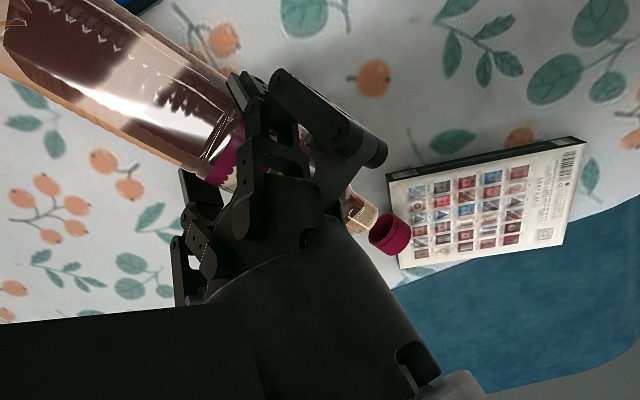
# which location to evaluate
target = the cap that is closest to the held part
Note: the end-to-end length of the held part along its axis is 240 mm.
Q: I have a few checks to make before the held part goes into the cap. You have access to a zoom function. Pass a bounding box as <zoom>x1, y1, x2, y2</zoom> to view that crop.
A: <zoom>310, 170, 410, 270</zoom>
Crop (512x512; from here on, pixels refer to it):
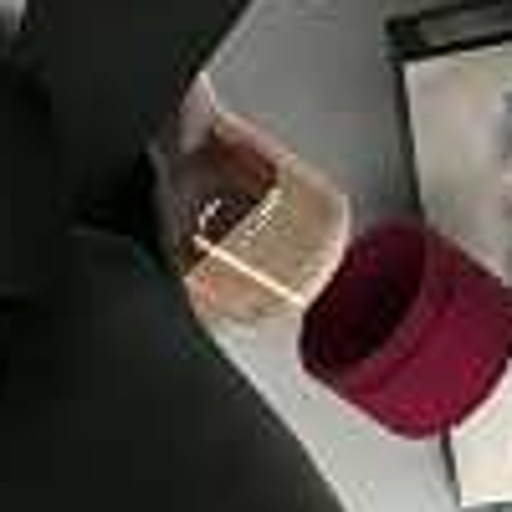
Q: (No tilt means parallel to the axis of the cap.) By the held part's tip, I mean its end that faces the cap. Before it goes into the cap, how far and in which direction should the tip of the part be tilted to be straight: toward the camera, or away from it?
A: 8° toward the camera
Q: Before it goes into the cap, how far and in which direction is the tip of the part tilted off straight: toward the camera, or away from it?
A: 8° away from the camera
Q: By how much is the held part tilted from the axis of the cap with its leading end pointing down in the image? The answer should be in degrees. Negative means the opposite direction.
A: -4
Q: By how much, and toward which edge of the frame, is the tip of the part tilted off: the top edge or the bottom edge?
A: 4° toward the top edge
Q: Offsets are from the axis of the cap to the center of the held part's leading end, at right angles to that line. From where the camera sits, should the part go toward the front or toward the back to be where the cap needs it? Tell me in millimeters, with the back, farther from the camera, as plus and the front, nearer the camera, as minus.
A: -8.6 mm
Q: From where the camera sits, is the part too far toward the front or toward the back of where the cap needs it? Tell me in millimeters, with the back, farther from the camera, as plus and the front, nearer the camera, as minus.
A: +8.6 mm
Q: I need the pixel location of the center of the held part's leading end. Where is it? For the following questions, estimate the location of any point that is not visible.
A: (292, 251)
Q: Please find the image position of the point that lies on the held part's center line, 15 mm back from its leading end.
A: (224, 211)
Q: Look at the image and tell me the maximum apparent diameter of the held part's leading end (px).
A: 156 px
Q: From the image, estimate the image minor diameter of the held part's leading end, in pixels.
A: 89 px
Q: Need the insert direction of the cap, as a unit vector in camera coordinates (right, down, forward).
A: [0.80, 0.54, 0.28]
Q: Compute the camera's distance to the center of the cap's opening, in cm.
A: 23.4 cm
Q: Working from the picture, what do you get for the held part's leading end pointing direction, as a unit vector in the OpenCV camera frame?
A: [0.79, 0.45, 0.41]
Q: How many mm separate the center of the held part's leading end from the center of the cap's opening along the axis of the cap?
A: 10.7 mm
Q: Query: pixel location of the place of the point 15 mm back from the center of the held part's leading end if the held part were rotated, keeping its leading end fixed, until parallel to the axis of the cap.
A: (222, 203)
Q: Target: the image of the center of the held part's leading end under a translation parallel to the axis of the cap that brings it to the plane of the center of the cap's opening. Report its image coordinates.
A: (341, 285)
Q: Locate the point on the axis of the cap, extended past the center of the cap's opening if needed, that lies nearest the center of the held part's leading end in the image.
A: (314, 262)
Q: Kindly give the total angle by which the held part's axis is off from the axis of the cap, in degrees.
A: 9°
